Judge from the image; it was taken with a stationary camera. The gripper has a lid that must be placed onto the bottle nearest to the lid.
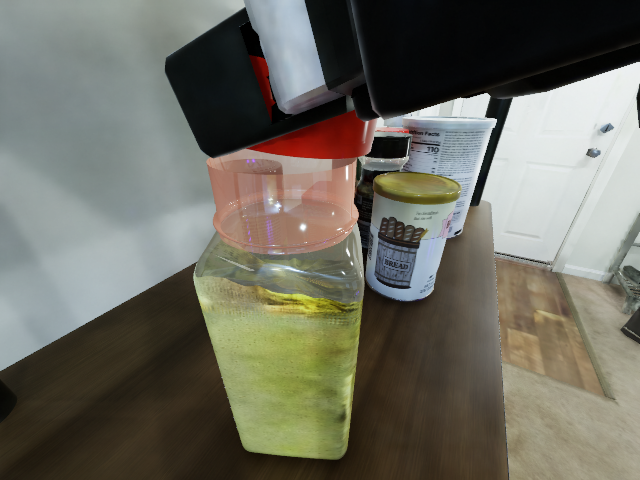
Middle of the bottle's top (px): (287, 208)
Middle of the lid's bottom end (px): (290, 136)
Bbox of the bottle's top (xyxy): [212, 187, 358, 243]
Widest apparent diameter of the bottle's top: 146 px
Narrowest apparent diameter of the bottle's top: 55 px
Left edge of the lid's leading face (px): (203, 125)
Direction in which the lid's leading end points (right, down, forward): [-0.14, 0.84, 0.52]
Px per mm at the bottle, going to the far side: 1.0
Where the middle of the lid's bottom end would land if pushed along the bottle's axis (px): (293, 204)

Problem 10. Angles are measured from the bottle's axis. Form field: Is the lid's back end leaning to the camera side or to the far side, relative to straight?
The back end leans 4.0° to the camera side.

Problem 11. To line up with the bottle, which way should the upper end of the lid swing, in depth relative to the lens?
Away from the lens

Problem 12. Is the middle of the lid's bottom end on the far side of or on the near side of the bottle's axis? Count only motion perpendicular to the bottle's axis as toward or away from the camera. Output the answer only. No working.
Far side

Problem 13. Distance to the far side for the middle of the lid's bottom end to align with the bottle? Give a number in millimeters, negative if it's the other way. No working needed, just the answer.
-4.7

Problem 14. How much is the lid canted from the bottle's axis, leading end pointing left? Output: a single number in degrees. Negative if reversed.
7.8

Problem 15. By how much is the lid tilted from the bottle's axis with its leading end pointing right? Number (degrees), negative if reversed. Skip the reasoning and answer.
-7.8
